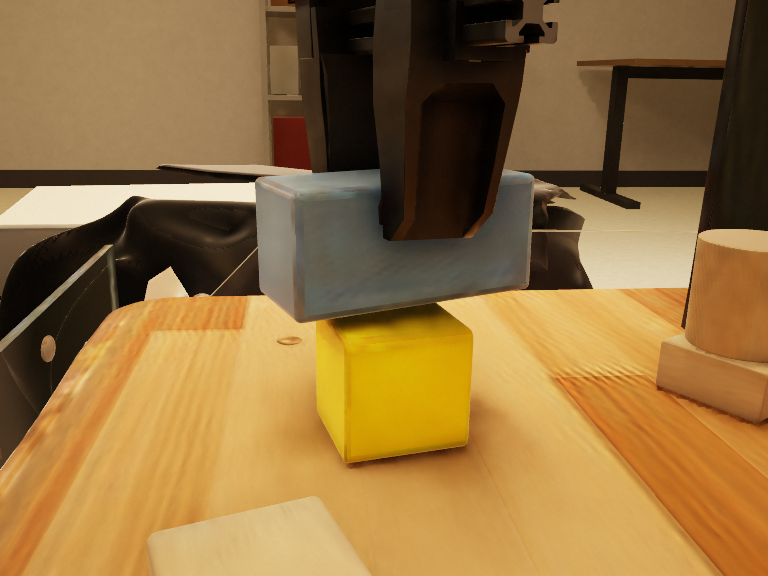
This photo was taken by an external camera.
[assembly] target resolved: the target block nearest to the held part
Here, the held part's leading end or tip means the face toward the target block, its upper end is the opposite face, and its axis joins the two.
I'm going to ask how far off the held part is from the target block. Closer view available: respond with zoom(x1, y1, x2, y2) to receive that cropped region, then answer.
zoom(190, 70, 650, 530)
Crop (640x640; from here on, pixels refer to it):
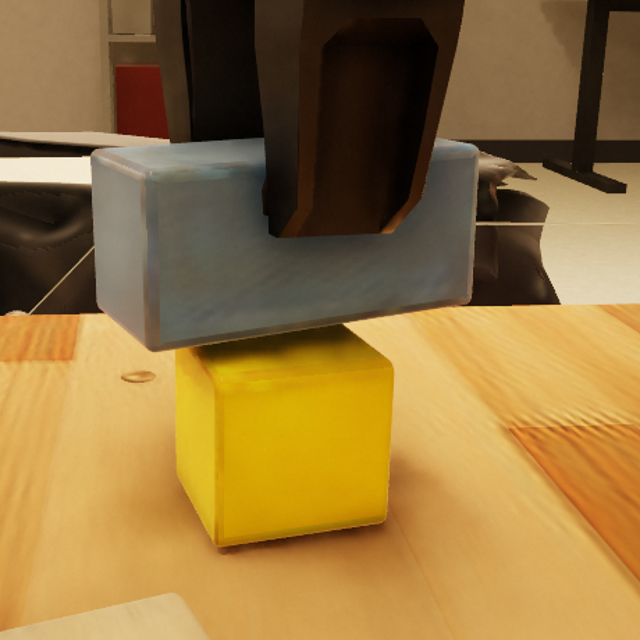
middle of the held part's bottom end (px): [285, 307]
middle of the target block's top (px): [279, 342]
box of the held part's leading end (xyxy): [94, 269, 475, 357]
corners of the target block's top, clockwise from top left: [172, 324], [333, 311], [398, 361], [213, 379]
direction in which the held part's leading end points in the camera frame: [0.01, 0.96, 0.28]
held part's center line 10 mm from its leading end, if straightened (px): [286, 252]
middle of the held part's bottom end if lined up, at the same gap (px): [280, 321]
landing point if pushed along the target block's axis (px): [284, 327]
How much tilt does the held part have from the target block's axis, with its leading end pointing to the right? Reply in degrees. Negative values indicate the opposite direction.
1
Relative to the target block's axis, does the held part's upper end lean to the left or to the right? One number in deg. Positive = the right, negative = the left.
-1
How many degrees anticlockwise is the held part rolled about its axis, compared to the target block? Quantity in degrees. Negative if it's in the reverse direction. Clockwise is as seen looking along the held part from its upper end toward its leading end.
8
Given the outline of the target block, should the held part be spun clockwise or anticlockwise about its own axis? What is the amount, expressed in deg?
clockwise, 8 degrees
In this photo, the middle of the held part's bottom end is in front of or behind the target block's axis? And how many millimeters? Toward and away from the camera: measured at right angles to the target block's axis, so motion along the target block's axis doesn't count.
behind, 8.5 mm
